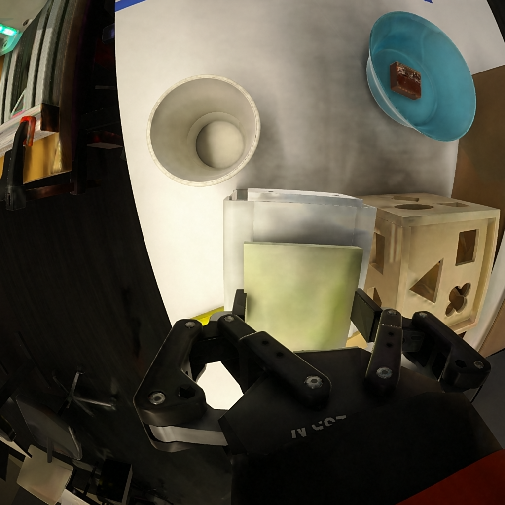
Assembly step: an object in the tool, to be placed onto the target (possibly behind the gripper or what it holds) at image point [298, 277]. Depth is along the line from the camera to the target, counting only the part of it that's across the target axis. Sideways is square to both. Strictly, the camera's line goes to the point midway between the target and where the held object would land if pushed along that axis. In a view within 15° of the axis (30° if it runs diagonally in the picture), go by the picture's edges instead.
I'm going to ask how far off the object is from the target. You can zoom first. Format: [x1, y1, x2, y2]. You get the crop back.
[180, 150, 440, 410]
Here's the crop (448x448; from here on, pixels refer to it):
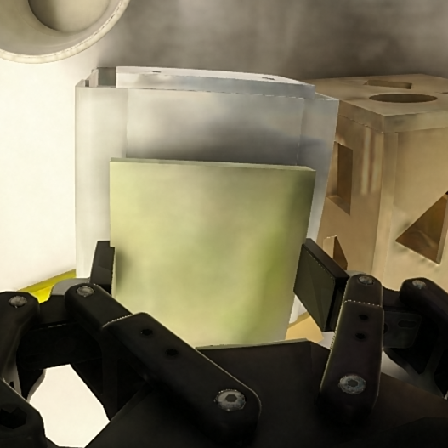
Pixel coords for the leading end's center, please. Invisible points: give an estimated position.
[205, 257]
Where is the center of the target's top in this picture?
[204, 220]
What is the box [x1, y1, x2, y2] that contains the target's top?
[111, 72, 307, 332]
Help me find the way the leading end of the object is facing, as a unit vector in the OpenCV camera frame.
[0.00, -0.29, 0.96]
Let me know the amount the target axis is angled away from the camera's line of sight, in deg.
27
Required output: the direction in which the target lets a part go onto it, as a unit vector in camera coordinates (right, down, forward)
[-0.02, -0.31, 0.95]
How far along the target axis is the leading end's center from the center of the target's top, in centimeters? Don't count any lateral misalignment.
1.57 cm
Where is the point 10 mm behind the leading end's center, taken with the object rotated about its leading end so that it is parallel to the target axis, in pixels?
[210, 270]
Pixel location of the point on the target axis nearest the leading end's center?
[212, 236]
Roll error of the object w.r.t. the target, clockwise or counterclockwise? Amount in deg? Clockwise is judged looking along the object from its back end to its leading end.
1° counterclockwise
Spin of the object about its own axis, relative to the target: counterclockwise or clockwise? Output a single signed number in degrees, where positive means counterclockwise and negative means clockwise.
1
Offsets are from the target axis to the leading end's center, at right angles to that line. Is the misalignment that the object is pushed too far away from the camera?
Yes
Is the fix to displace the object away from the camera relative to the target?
No
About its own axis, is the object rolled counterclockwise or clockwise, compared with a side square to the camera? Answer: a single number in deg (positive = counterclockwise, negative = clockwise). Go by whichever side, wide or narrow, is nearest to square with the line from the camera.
-23
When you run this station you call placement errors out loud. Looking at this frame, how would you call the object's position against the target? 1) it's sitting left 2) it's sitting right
1
